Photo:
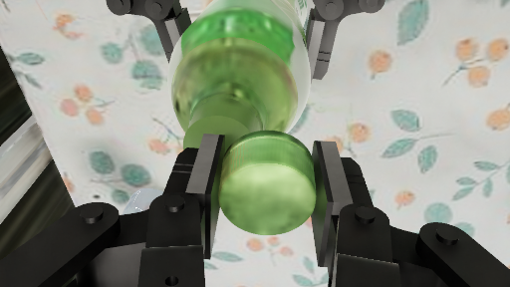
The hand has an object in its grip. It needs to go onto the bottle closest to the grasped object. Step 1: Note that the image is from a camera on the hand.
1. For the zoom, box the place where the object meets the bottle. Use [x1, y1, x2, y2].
[130, 27, 390, 287]
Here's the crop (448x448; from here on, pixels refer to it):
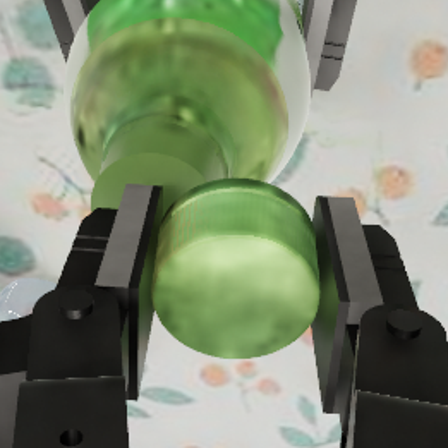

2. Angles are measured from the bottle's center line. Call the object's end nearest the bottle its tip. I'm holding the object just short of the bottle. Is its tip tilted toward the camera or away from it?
Toward the camera.

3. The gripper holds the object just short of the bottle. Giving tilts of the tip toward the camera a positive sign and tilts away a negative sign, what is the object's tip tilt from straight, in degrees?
+3.3°

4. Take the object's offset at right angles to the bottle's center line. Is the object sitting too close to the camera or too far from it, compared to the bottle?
Too far

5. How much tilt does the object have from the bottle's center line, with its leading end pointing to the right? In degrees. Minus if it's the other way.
-3.8

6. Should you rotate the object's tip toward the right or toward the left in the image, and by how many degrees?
Toward the right, 3.8°

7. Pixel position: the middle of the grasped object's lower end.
[236, 243]

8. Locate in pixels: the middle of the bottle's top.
[153, 210]

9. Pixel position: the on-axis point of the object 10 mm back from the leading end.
[235, 276]

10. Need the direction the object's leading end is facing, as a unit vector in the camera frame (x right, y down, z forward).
[0.03, -0.56, 0.83]

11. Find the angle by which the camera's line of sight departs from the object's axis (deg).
37.3

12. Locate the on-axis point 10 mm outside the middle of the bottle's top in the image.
[145, 238]

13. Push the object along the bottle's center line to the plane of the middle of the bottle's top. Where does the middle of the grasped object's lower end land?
[238, 230]

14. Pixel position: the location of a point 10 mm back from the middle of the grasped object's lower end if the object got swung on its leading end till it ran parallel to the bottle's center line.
[232, 273]

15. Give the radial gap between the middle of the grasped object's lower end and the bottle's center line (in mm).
17
